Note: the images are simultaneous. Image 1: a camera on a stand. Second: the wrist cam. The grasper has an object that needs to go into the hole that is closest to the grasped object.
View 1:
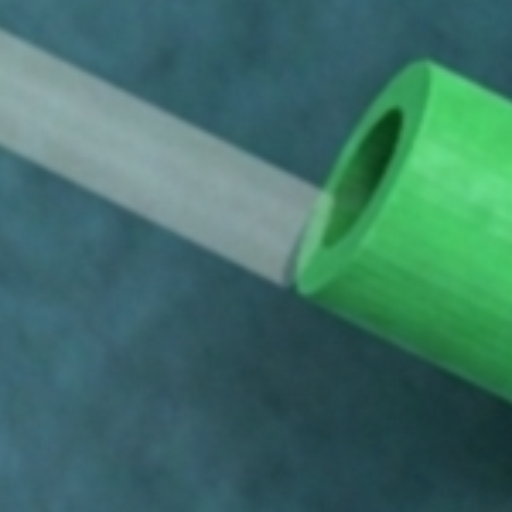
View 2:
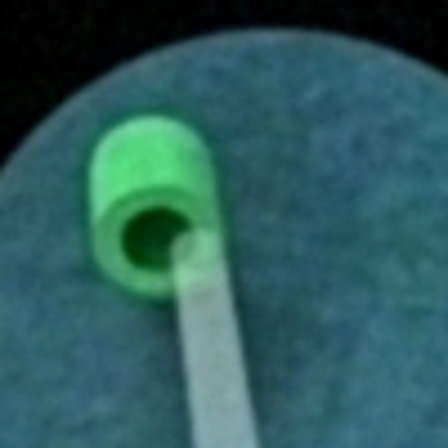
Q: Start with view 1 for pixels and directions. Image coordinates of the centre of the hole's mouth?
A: (361, 177)
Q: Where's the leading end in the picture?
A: (307, 241)
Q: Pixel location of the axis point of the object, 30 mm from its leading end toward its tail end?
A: (54, 114)
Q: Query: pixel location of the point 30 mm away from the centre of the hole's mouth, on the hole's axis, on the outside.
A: (105, 49)
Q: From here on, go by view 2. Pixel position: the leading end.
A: (197, 251)
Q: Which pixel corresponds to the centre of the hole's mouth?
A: (158, 239)
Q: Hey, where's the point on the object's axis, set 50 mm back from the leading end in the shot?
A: (219, 401)
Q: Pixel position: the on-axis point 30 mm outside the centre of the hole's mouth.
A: (166, 322)
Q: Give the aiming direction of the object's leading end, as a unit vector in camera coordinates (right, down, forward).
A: [-0.14, -0.71, 0.69]
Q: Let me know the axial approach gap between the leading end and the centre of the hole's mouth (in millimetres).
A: 1.5 mm
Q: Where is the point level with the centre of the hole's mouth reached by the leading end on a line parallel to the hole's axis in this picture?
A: (196, 247)
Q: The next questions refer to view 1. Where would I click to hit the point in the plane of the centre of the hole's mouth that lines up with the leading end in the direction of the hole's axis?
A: (320, 247)
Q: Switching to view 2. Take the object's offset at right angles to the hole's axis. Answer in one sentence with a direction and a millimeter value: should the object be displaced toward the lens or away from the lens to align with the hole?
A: It should be displaced 3.2 mm toward the lens.
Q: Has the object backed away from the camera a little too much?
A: Yes
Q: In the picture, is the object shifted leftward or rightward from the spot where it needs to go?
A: It's shifted rightward.
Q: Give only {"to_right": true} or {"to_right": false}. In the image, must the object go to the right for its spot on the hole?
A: {"to_right": false}
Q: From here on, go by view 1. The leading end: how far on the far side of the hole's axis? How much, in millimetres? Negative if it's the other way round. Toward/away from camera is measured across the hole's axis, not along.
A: 1.6
